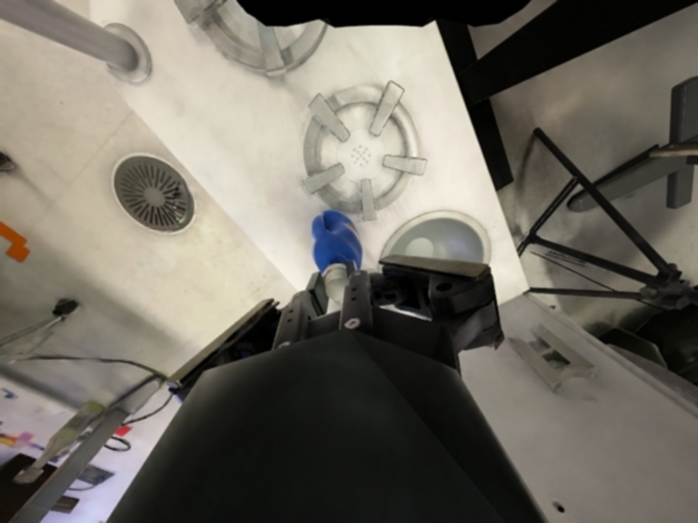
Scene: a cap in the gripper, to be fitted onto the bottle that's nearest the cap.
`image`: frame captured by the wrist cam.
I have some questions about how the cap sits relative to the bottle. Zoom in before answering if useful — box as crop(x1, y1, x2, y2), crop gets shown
crop(290, 220, 390, 320)
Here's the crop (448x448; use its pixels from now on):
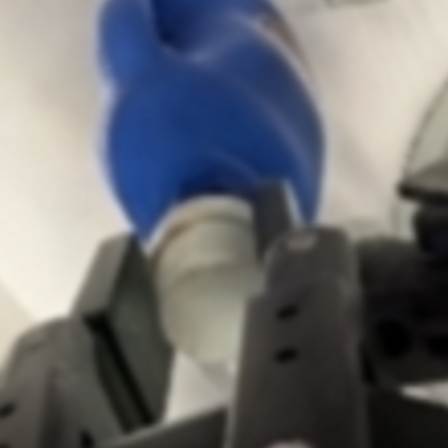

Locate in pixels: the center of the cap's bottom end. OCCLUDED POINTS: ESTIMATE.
(215, 255)

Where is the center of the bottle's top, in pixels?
(214, 232)

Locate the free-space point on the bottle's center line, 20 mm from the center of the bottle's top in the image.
(214, 283)

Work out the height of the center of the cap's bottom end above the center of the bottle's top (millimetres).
11 mm

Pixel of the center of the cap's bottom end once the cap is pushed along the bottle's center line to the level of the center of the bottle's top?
(215, 229)

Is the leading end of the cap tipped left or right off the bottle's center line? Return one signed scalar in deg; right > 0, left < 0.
0
